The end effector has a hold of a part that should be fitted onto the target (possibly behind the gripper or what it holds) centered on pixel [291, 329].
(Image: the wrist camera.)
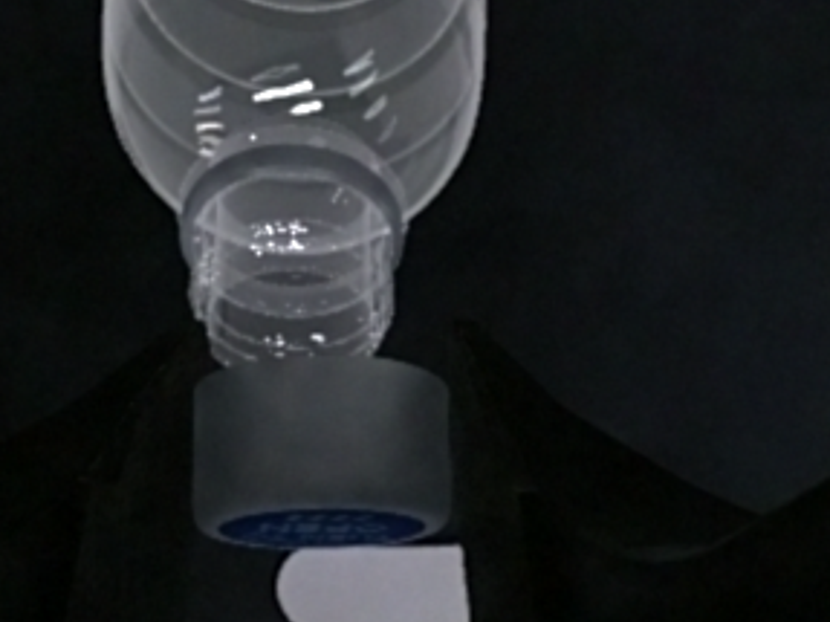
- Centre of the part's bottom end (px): [321, 396]
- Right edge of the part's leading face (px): [448, 396]
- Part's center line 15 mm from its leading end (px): [322, 517]
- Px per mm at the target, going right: 7.6
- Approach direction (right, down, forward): [-0.05, -0.79, 0.61]
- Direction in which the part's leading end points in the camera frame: [-0.03, -0.95, 0.31]
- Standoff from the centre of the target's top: 13.8 mm
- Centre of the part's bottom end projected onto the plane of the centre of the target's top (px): [321, 311]
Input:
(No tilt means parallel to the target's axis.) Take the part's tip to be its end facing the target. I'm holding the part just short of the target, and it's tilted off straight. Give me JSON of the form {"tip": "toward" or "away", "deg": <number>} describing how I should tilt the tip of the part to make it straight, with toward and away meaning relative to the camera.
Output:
{"tip": "away", "deg": 20}
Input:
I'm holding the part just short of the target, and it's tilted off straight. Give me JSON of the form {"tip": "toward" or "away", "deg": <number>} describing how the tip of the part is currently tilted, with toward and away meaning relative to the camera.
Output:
{"tip": "toward", "deg": 20}
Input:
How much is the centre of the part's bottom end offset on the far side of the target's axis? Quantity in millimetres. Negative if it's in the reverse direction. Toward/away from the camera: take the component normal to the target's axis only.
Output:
-3.6
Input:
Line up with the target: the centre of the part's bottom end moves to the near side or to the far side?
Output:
Far side
